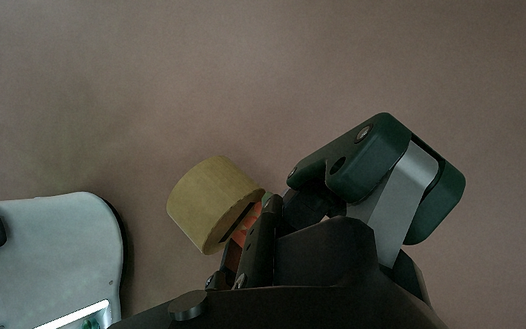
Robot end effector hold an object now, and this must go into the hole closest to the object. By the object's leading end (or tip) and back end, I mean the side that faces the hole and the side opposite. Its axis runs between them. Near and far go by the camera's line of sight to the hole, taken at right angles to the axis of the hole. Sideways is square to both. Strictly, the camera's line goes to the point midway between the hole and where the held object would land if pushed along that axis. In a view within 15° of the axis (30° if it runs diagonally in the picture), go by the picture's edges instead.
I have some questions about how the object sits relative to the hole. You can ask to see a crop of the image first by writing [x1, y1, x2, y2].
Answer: [180, 170, 290, 280]
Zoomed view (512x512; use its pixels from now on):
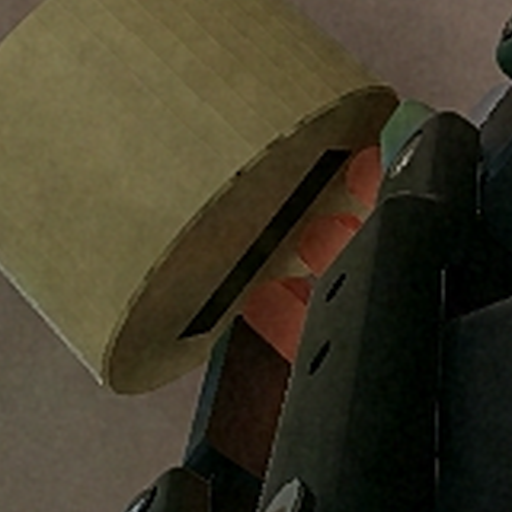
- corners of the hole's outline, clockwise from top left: [326, 149], [352, 151], [210, 331], [176, 340]
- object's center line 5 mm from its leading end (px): [337, 247]
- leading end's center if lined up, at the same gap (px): [279, 257]

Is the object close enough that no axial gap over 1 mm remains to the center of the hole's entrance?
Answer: no
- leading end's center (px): [312, 223]
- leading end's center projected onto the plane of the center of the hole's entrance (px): [298, 210]

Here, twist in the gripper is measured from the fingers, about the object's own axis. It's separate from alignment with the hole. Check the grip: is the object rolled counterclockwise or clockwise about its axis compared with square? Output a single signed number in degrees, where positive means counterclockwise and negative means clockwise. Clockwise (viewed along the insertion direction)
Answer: -1
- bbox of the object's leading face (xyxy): [234, 138, 387, 308]
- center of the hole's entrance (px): [266, 244]
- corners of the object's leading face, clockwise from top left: [368, 138], [387, 140], [259, 303], [234, 308]
